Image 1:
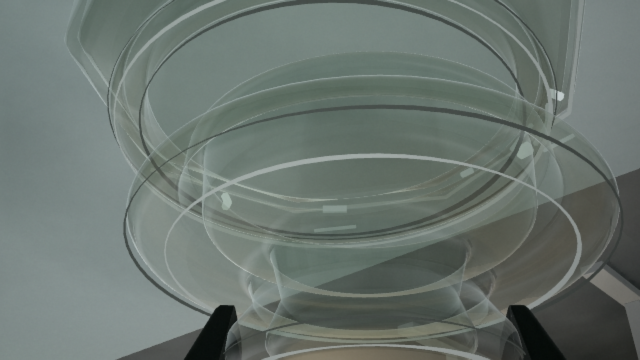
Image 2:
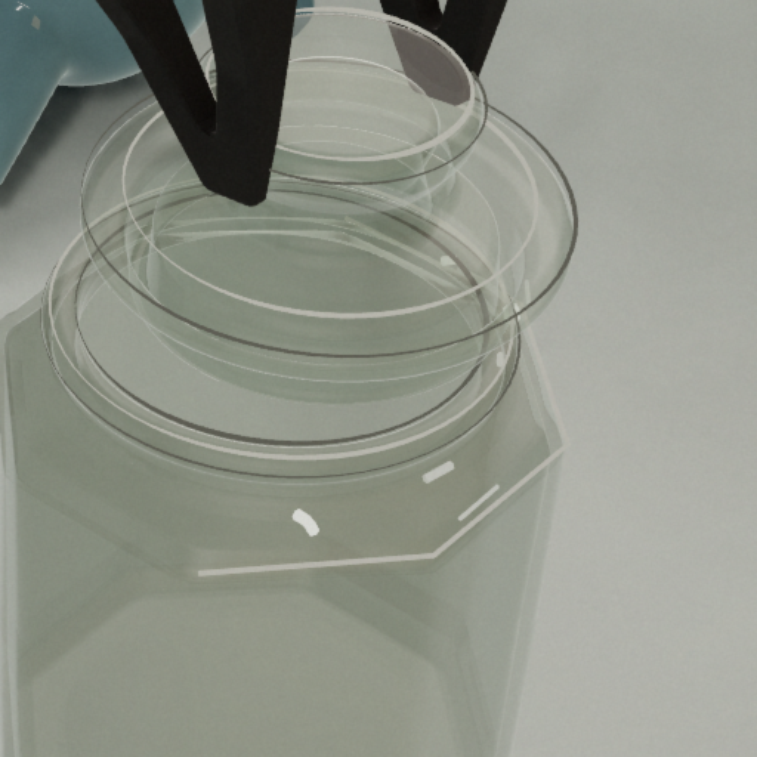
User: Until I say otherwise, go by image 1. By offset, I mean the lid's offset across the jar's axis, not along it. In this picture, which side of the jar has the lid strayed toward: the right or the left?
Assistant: It has strayed toward the right.
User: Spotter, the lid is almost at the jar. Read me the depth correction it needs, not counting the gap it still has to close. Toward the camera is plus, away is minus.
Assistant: +3 mm
